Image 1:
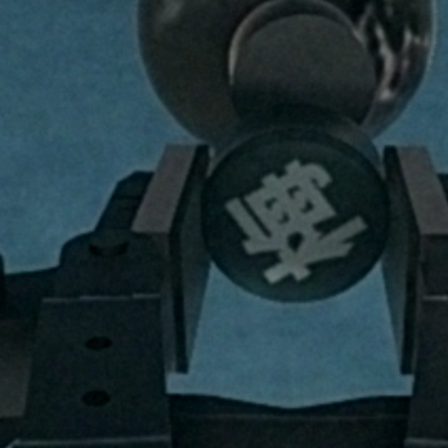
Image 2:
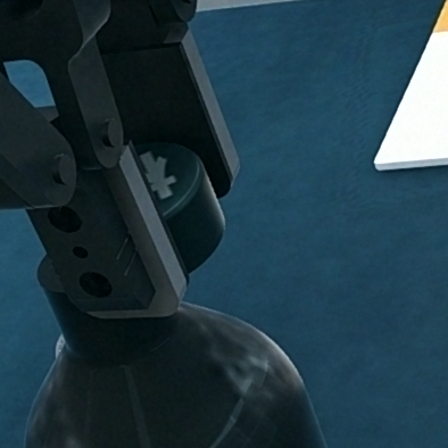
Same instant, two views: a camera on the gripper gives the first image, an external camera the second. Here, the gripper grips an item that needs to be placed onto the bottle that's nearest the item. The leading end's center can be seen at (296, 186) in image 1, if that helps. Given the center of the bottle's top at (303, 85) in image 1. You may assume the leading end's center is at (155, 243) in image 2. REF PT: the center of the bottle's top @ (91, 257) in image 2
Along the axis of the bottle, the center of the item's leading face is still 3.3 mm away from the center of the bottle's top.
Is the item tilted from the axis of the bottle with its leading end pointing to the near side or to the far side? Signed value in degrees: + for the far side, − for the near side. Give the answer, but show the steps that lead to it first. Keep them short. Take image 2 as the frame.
Leading end at (155, 243)
10 mm back along its center line: (138, 205)
If it were straight, that would be at (139, 202)
The difference has a component of 1.9 px to the near side
At about 2.44 px/mm, that's 1.9 / 2.44 = 0.8 mm
Its tail end leans asin(0.8 / 10) = 5° that way, so its leading end points to the far side
Final answer: 5
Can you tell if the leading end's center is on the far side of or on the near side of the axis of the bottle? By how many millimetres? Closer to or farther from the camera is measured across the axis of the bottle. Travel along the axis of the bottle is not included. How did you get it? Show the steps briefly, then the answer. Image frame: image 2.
Image 2: leading end at (155, 243), bottle at (91, 257)
Image 1: leading end at (296, 186), bottle at (303, 85)
Let g be the gap along the axis, d the offset away from image 2's camera, and s the offset to the right in image 2
s ≈ 13.1 mm
In image 2 it looks -2.3 mm out along the axis: 0.87 g + 0.5 d - 0.01 s = -2.3
In image 1 it looks -5.7 mm across the axis (right is positive): 0.95 d + 0.3 s = -5.7
Solving: g = 3.3 mm, d = -10.1 mm
Final answer: Near side, 10.1 mm
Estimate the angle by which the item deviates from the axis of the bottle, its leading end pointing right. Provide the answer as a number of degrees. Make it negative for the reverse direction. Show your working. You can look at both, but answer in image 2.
Leading end at (155, 243)
10 mm back along its center line: (138, 205)
If it were straight, that would be at (139, 202)
The difference has a component of 1.5 px left
At about 5.04 px/mm, that's 1.5 / 5.04 = 0.3 mm
Its tail end leans asin(0.3 / 10) = 2° that way, so its leading end points right
Final answer: 2
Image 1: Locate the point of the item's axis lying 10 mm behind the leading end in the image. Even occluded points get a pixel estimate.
(295, 210)
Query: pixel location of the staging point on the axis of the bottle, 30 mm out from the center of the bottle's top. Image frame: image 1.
(320, 146)
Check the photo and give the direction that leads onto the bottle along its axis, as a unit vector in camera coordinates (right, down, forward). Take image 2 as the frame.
[0.31, 0.82, 0.49]
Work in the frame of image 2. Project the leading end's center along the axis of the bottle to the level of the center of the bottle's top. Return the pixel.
(160, 256)
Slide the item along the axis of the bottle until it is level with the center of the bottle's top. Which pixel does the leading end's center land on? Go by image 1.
(294, 179)
